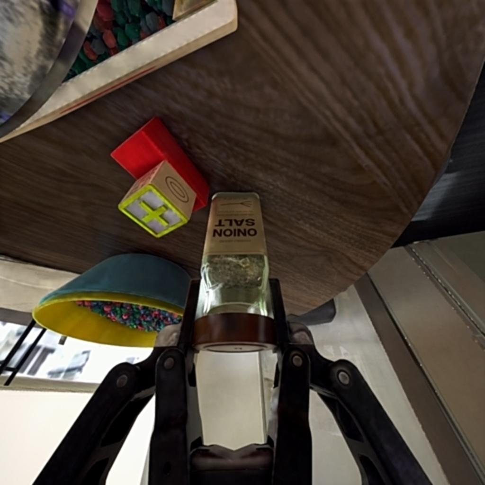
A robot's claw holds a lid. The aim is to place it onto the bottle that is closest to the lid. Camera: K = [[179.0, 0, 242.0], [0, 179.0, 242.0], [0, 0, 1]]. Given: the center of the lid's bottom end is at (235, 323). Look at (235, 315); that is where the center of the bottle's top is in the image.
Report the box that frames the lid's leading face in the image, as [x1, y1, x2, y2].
[194, 312, 275, 331]
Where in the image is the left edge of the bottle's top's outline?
(203, 315)
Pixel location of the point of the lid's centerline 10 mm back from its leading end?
(235, 343)
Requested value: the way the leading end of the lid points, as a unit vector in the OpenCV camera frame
[-0.01, -0.80, 0.60]
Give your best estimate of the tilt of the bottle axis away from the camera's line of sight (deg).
70
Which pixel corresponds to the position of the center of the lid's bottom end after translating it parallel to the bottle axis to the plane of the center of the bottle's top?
(235, 312)
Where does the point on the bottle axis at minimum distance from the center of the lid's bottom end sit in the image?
(235, 326)
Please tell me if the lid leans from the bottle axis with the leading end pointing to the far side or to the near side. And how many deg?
5° to the near side
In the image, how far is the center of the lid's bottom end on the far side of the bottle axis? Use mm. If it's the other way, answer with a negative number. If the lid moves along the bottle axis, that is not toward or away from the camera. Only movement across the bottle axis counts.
-4.2
